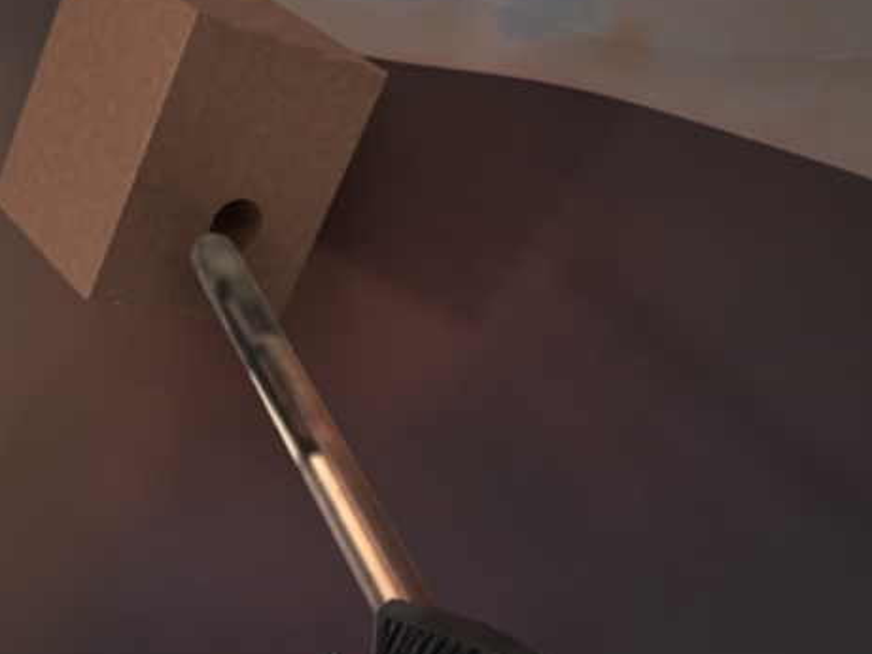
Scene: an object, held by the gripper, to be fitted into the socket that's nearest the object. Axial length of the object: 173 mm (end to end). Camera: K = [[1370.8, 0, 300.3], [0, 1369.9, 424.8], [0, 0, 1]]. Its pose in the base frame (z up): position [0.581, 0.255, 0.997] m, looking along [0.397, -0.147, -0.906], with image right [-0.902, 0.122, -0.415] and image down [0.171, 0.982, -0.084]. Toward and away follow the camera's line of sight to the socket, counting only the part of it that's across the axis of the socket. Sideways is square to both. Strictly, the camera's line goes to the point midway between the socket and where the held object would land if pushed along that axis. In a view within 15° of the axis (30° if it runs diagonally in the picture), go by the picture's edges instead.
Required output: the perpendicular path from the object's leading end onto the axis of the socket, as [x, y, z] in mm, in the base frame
[-5.3, -0.1, -10.3]

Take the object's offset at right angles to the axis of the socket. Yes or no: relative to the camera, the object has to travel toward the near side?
No

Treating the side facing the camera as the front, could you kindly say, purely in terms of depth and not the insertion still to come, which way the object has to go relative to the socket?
Toward the back

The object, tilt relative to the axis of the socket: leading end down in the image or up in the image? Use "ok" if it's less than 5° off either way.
up

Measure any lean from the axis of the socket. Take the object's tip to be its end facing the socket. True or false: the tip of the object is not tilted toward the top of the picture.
False

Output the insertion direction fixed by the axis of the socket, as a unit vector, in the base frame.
[0.65, -0.68, -0.33]

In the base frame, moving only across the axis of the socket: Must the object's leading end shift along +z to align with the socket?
no

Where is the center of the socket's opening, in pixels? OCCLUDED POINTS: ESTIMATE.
(235, 226)

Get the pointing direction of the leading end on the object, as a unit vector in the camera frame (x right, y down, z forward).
[-0.37, -0.69, 0.62]

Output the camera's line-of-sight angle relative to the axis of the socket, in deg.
41

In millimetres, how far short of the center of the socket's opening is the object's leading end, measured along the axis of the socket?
9.3 mm

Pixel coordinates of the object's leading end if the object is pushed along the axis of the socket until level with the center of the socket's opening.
(181, 221)

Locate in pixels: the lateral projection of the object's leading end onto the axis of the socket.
(262, 250)

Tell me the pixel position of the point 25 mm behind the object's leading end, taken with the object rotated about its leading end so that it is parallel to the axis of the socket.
(285, 316)
